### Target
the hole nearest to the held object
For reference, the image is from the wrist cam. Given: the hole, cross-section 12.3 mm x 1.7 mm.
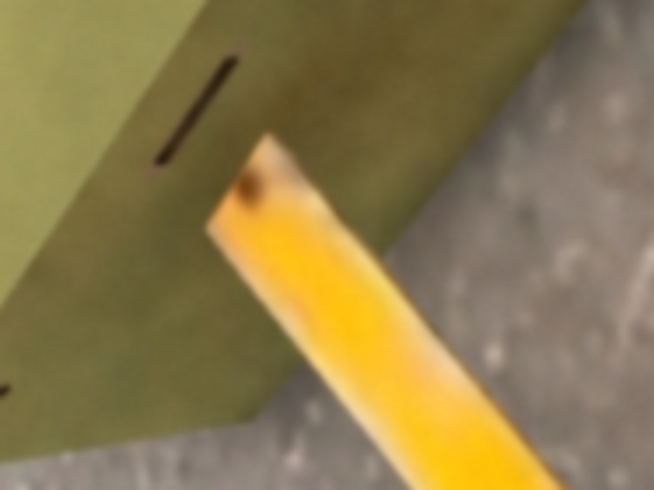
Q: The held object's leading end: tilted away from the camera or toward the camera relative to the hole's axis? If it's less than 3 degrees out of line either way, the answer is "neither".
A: neither
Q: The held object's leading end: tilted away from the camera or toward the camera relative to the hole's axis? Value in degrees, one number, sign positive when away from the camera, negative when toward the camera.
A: -1
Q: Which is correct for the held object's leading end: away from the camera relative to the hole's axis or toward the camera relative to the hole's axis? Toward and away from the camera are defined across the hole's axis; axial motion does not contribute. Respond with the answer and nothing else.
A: away
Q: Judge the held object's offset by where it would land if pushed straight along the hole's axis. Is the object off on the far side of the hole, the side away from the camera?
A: Yes
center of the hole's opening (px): (196, 111)
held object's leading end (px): (237, 179)
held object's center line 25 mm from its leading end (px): (416, 397)
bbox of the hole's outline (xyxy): [156, 57, 237, 164]
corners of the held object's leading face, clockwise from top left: (266, 130), (274, 130), (210, 226), (202, 227)
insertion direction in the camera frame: [-0.59, -0.74, 0.30]
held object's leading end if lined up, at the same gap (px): (228, 153)
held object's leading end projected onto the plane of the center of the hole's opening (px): (206, 139)
